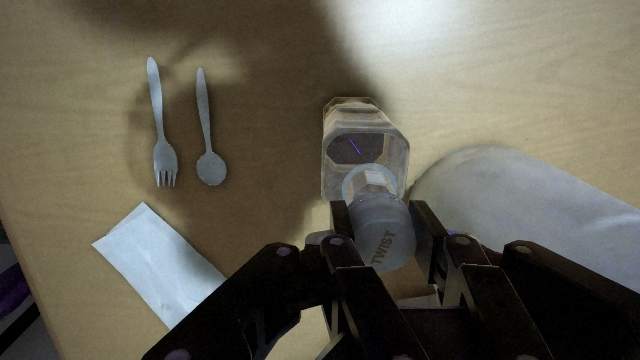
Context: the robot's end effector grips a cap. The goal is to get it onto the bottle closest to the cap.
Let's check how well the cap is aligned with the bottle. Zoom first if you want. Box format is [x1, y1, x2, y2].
[320, 140, 440, 260]
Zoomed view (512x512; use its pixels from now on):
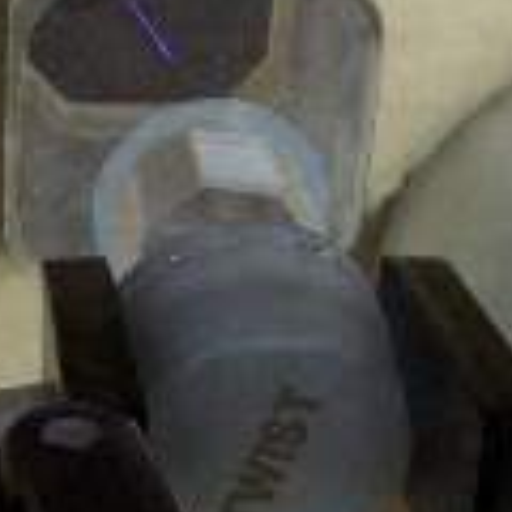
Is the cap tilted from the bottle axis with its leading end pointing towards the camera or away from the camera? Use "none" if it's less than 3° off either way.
Towards
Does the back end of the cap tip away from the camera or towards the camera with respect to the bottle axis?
Away
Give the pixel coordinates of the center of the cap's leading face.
[238, 339]
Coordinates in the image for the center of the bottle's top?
[226, 273]
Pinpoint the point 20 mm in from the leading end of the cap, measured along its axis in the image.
[268, 452]
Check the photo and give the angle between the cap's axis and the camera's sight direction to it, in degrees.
36°
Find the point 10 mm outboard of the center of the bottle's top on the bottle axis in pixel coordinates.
[235, 307]
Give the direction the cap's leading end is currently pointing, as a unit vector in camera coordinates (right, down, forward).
[-0.01, -0.48, 0.88]
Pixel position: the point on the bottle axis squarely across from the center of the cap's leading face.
[244, 339]
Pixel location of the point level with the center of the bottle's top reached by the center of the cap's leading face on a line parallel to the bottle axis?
[220, 273]
